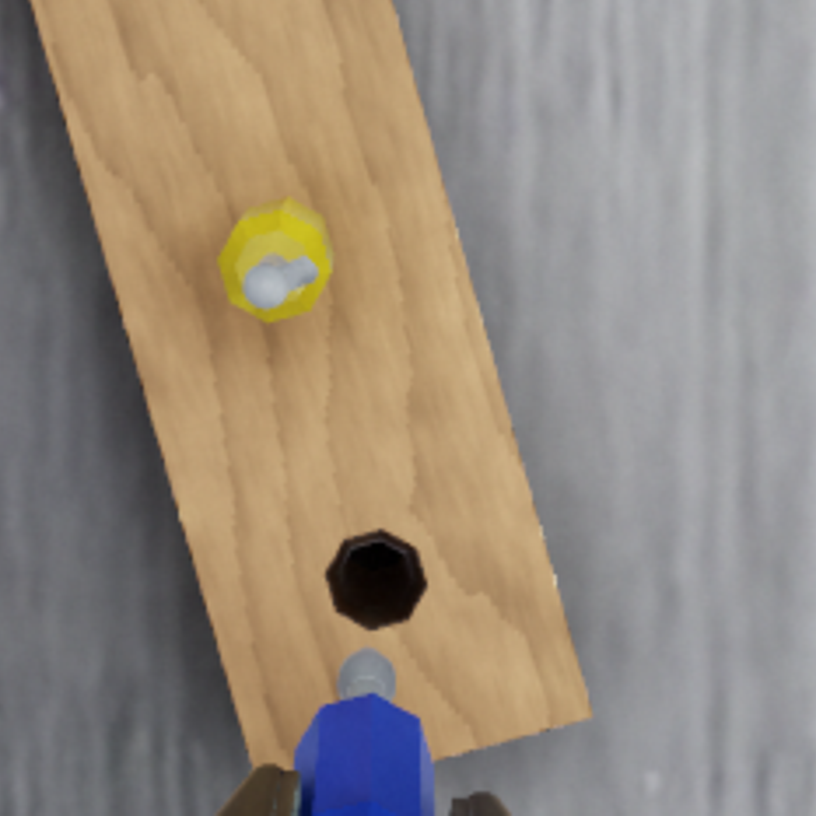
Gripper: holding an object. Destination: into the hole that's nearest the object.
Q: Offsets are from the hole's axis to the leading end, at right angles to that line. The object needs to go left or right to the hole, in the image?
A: Right

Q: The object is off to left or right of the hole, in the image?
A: Left

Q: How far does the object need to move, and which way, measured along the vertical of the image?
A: 2.1 mm toward the bottom

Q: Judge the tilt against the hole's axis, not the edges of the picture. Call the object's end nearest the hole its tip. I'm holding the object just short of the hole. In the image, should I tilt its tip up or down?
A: Down

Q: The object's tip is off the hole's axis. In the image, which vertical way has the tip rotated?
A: Up
